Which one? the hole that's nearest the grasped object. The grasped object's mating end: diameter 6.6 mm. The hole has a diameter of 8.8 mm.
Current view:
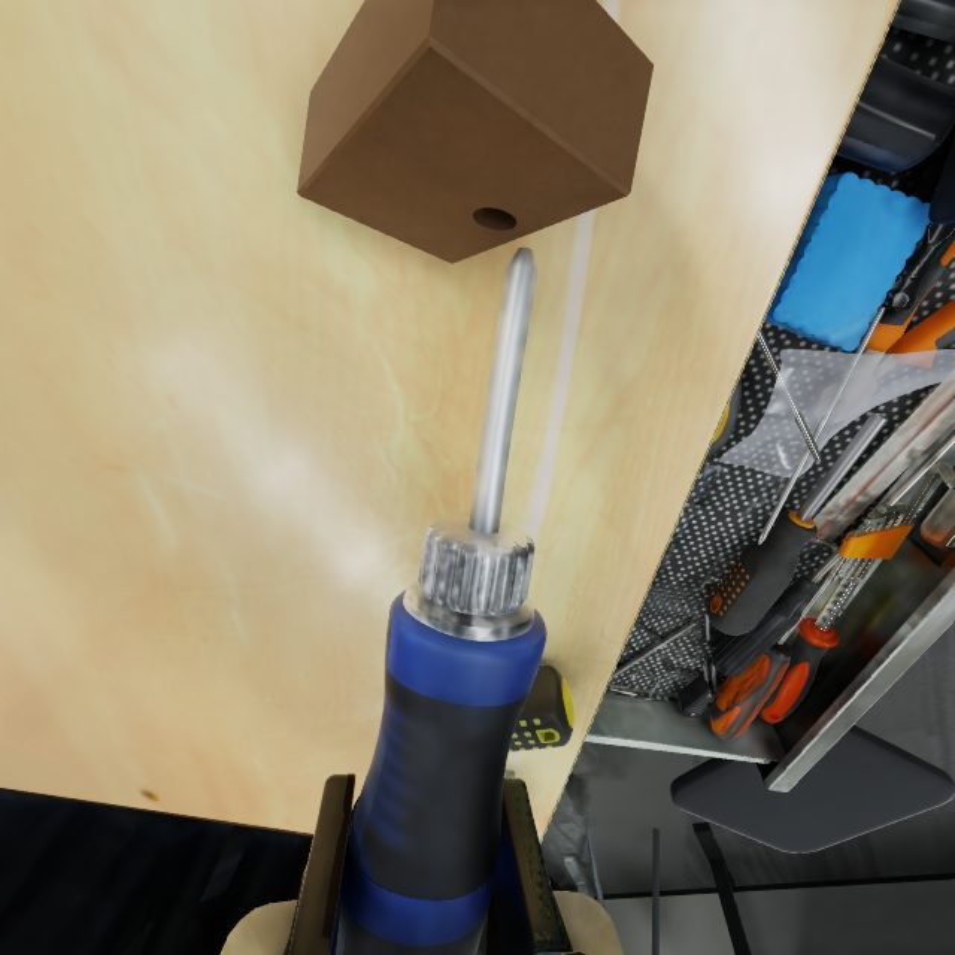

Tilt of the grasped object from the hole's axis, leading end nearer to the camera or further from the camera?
nearer
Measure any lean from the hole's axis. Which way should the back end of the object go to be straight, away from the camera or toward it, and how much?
Toward the camera, 4 degrees.
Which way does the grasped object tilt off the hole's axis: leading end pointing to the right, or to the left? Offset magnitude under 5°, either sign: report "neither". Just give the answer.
neither
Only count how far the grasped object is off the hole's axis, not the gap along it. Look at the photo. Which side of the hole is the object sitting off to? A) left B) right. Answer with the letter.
B
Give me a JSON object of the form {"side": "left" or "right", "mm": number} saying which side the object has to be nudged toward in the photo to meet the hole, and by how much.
{"side": "left", "mm": 7.0}
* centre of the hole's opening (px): [494, 219]
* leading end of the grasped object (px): [525, 250]
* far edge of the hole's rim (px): [493, 229]
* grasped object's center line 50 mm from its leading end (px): [481, 495]
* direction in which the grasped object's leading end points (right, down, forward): [0.17, -0.98, -0.14]
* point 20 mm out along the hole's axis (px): [477, 322]
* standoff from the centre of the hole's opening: 0.0048 m
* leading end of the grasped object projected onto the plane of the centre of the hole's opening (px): [529, 225]
